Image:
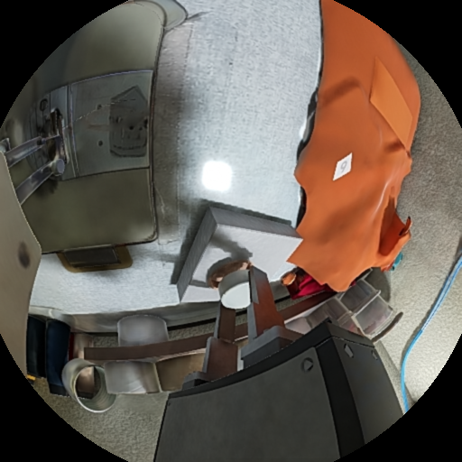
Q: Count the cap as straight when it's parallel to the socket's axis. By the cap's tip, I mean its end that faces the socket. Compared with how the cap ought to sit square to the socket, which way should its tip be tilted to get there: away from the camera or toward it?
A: Toward it

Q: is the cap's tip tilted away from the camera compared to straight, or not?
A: yes

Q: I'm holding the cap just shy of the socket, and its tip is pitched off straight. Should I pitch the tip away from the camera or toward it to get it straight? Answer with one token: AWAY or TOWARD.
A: TOWARD

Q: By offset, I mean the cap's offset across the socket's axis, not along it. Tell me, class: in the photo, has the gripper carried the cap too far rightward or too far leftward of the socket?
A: It has carried it too far rightward.

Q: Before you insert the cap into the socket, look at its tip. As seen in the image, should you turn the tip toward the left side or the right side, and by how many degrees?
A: The left side, 5 degrees

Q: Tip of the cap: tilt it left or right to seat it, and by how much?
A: Left by 5°
